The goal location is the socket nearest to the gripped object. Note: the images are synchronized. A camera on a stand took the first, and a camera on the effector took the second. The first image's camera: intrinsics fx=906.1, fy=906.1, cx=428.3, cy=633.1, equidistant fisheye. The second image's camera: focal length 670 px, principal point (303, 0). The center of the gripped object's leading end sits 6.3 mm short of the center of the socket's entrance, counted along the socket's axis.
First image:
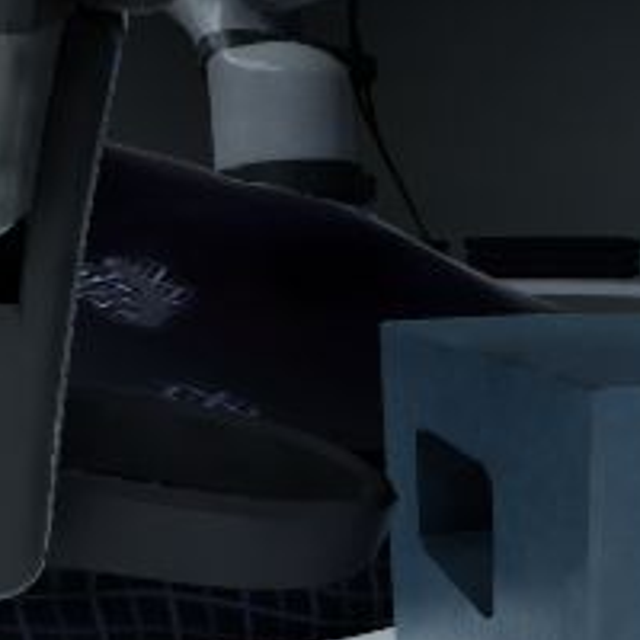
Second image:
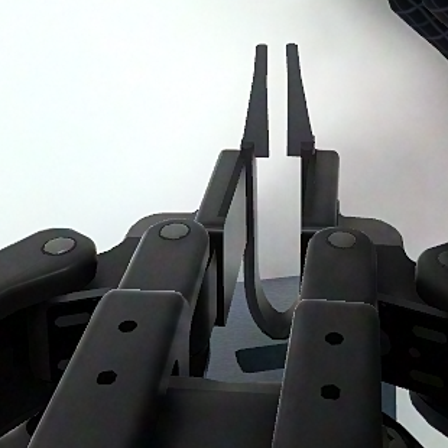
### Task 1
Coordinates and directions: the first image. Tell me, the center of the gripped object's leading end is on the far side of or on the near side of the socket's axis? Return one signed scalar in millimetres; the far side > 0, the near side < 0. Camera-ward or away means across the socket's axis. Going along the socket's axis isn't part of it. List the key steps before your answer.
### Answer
The first image: leading end at (382, 520), socket at (450, 514)
The second image: leading end at (280, 330), socket at (280, 355)
Let g be the gap along the axis, d the offset away from the first image's camera, and s the offset downward in the first image
s ≈ -0.2 mm
In the first image it looks 6.0 mm out along the axis: 0.96 g + 0.28 d = 6.0
In the second image it looks -0.1 mm across the axis (right is positive): 0.85 d - 0.52 s = -0.1
Solving: g = 6.3 mm, d = -0.2 mm
So: -0.2
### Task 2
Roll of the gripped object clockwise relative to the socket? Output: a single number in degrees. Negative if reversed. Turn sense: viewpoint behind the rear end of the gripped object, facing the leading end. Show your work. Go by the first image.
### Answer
Across its leading end, its midline runs from (367, 556) to (399, 483)
Matched to the socket, that would run from (371, 563) to (394, 477)
So it's rolled about 20° clockwise
So: 20
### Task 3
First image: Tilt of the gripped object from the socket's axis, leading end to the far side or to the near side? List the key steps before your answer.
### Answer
If it were straight, the gripped object would be seen about 78° from end-on
It's seen about 68° from end-on
Its rear end leans 78 - 68 = 10° to the near side, so its leading end points to the far side
So: Far side
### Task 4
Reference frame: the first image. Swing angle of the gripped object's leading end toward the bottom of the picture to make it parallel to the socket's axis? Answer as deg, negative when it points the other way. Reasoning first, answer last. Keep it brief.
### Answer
Leading end at (382, 520)
20 mm back along its center line: (157, 481)
If it were straight, that would be at (153, 551)
The difference has a component of 66.8 px toward the top of the picture
At about 12.07 px/mm, that's 66.8 / 12.07 = 5.5 mm
Its rear end leans asin(5.5 / 20) = 16° that way, so its leading end points toward the bottom of the picture
So: -16
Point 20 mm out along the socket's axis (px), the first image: (226, 542)
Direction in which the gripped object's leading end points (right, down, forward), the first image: [0.89, 0.12, 0.43]
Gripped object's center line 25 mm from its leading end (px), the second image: (279, 245)
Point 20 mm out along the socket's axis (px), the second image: (280, 275)
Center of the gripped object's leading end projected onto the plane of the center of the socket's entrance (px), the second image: (280, 356)
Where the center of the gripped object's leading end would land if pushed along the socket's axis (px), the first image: (451, 512)
